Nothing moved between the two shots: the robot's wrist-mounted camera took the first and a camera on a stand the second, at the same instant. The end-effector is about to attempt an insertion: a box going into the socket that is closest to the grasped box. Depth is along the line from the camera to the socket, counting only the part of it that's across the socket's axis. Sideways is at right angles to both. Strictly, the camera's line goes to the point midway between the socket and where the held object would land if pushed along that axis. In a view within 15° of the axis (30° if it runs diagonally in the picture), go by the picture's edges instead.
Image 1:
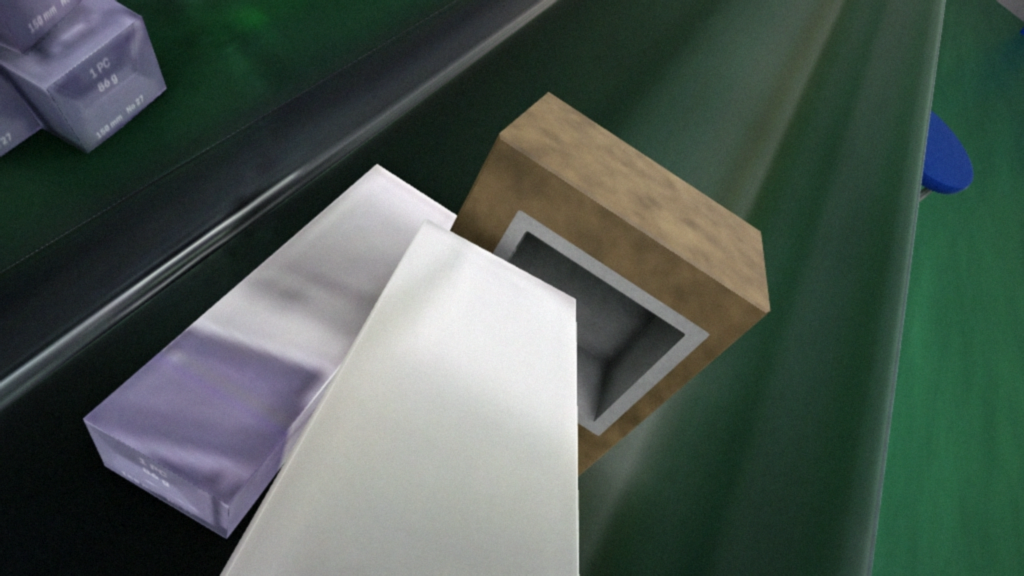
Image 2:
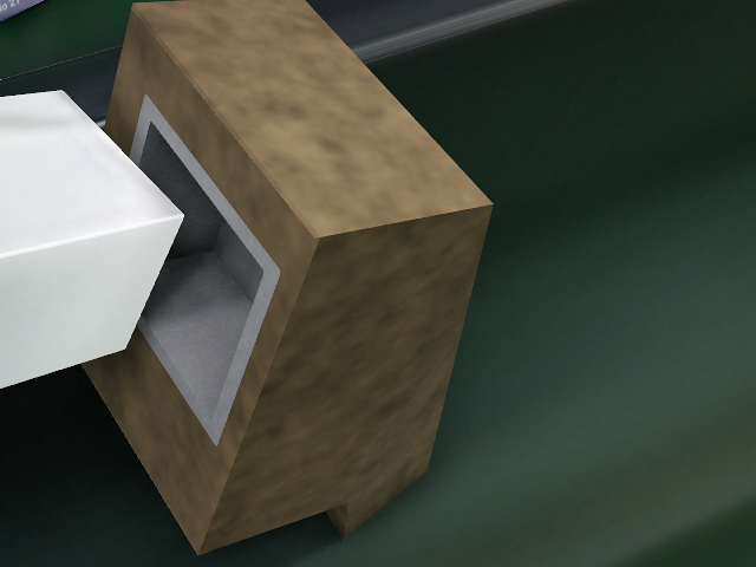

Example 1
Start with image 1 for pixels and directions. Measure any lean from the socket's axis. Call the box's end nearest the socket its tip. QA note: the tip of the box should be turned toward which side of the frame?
Right
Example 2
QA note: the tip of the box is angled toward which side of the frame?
Left
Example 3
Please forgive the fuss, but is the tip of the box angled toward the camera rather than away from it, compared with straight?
No
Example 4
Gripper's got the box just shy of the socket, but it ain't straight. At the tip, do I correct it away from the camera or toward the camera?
Toward
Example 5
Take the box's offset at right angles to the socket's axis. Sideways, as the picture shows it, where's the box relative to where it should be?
Too far left
